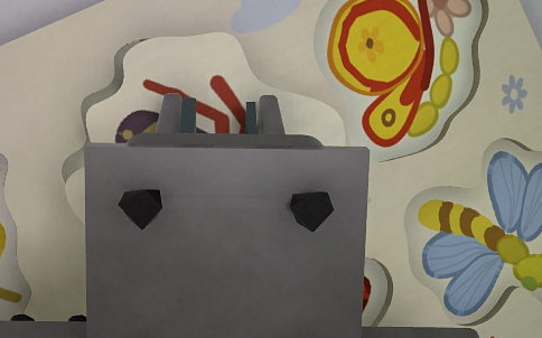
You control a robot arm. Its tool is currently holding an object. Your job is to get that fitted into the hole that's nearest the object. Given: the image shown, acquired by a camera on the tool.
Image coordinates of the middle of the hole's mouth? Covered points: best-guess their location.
(187, 152)
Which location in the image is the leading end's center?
(208, 168)
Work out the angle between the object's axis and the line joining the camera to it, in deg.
1 degree
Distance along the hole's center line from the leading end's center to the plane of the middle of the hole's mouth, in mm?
Unclear from nearly end-on: about 25 to 48 mm. A look from the side would settle it.
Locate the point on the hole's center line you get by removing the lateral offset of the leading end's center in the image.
(218, 151)
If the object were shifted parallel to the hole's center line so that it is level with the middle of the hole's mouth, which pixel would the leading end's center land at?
(178, 168)
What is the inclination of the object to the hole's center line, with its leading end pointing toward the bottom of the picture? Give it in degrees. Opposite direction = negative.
0
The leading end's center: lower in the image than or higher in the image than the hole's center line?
Lower
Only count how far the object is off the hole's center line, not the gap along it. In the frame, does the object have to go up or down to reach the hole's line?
It has to go up in the frame.
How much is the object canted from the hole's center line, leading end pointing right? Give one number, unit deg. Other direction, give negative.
16
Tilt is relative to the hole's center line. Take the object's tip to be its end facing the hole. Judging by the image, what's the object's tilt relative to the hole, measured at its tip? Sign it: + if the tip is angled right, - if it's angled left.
16°
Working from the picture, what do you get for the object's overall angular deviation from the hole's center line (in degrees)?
16 degrees
